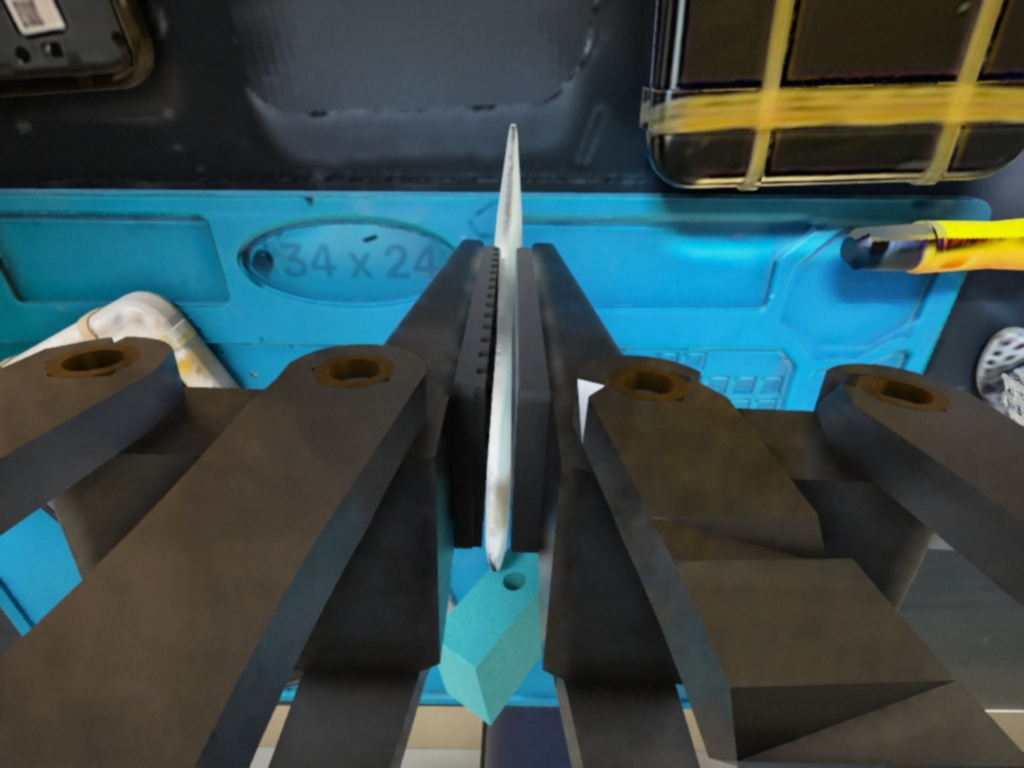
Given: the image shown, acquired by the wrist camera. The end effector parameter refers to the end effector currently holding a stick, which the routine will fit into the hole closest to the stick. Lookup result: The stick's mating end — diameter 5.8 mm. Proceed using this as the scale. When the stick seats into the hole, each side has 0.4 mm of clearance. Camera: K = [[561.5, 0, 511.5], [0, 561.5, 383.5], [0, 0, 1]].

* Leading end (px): [494, 569]
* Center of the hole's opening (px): [514, 581]
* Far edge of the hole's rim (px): [512, 572]
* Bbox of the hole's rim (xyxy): [502, 571, 525, 590]
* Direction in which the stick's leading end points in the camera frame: [-0.04, 0.82, 0.57]
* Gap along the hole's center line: 3.2 mm
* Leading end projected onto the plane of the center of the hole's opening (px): [496, 576]
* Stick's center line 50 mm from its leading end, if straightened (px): [466, 433]
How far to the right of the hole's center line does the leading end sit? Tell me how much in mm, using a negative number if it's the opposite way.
-4.9
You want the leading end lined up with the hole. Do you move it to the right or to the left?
Right
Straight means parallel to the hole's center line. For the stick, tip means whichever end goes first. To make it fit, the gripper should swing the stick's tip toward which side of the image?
Right
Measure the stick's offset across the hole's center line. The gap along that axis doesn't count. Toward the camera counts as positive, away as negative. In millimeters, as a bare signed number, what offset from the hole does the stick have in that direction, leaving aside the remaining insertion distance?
-2.9
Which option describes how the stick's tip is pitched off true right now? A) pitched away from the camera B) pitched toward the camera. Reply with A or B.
A
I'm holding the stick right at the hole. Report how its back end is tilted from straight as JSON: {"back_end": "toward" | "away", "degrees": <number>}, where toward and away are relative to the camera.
{"back_end": "toward", "degrees": 4}
